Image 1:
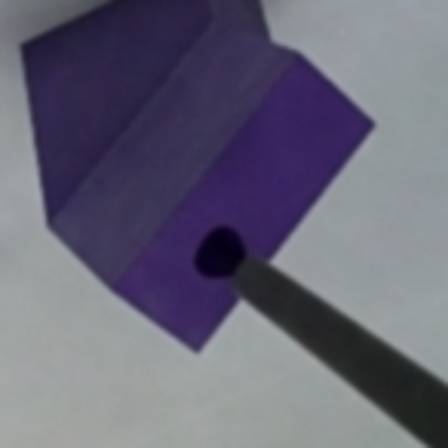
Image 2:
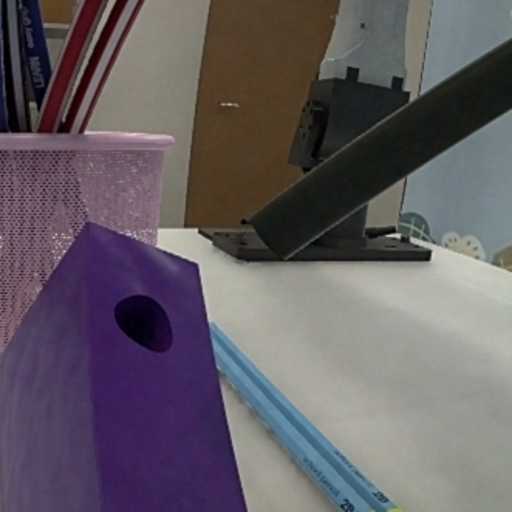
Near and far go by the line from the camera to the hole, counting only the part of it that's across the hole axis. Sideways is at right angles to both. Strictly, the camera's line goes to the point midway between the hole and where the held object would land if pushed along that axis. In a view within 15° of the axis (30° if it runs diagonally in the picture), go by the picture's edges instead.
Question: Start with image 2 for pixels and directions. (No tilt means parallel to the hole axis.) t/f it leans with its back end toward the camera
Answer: false
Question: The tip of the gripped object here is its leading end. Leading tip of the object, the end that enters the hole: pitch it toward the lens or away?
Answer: Away
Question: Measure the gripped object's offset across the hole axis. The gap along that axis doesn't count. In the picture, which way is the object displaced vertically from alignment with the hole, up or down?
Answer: Down
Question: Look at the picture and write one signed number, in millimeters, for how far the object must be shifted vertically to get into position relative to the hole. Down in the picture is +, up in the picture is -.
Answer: -3.7 mm
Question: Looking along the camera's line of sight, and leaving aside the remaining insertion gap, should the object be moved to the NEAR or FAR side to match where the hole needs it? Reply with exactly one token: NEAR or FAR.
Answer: NEAR
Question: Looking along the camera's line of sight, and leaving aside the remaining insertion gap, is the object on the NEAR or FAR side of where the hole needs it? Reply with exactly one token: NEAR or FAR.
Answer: FAR
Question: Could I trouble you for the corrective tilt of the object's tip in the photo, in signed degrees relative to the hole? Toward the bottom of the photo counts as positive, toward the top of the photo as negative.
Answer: +6.3°
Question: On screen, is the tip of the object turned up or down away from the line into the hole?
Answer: up
